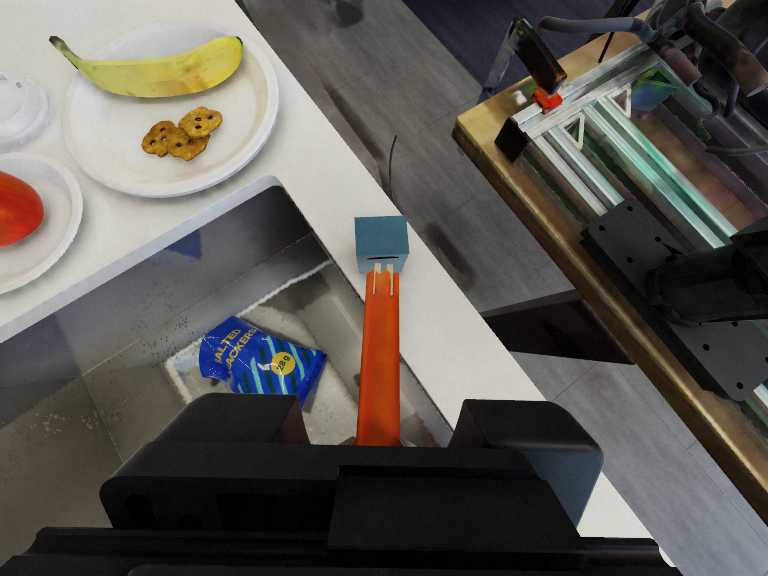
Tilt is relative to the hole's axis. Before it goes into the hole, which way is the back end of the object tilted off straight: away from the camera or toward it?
The back end is tilted 16.6° toward the camera.
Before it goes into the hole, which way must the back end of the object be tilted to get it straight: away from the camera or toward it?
The back end must be tilted 16.6° away from the camera.
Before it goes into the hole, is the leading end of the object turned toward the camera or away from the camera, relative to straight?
away
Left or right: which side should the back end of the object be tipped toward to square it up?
Right
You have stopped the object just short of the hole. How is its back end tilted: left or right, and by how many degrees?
Left, 5.0°
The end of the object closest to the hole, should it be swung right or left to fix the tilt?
It should be swung left.
